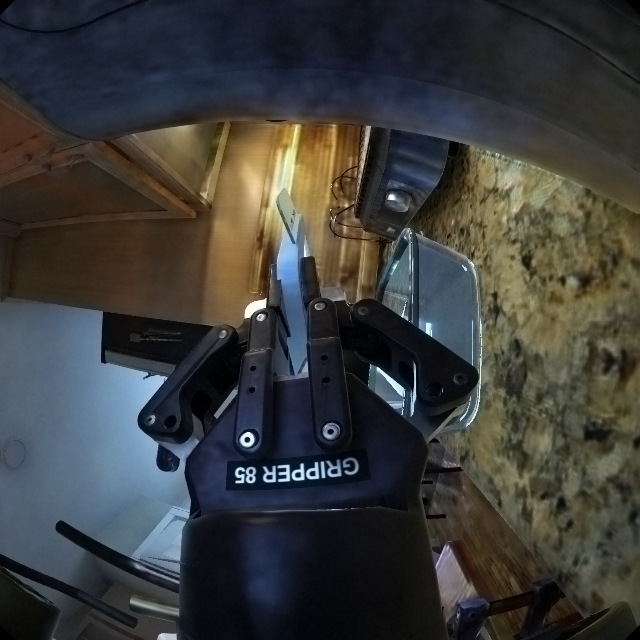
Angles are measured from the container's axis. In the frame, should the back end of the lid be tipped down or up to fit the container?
up
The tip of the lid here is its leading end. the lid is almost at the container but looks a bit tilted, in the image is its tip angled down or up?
its tip is angled up.
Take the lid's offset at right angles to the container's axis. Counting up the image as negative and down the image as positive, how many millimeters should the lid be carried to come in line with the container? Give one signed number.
+8.1 mm
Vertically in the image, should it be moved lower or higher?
Lower
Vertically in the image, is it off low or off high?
High
